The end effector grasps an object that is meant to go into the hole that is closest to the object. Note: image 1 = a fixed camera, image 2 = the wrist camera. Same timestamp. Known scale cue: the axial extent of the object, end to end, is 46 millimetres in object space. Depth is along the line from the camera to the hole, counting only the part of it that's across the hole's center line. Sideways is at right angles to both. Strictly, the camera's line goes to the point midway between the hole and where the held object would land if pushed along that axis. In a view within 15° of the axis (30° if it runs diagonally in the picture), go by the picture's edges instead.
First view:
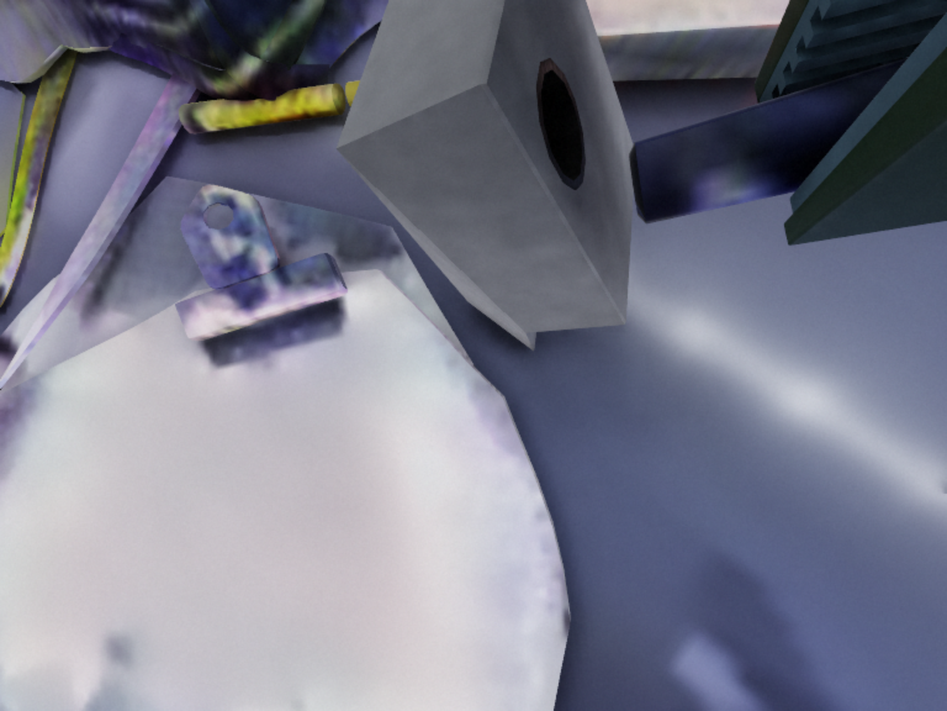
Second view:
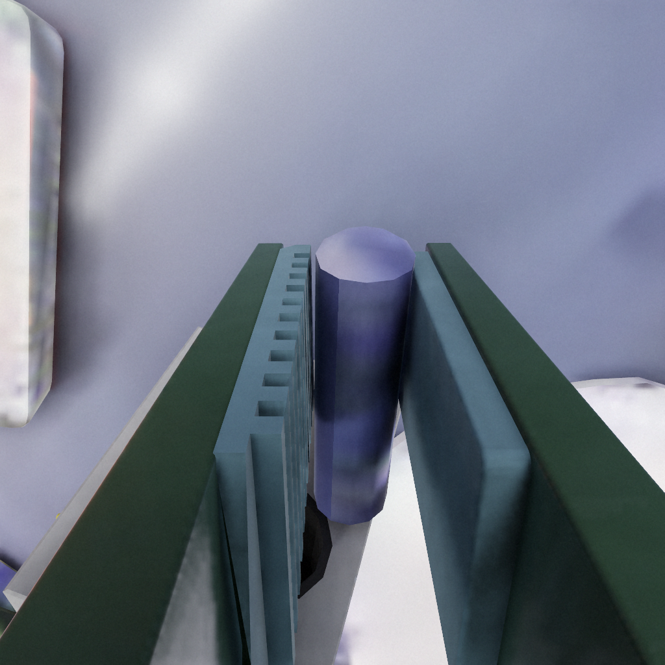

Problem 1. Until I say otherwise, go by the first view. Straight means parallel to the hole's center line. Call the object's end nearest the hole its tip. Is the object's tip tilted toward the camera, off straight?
Yes.
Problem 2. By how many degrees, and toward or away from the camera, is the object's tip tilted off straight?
10 degrees, toward the camera.
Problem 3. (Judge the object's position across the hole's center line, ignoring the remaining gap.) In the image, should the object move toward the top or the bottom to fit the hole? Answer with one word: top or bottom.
top
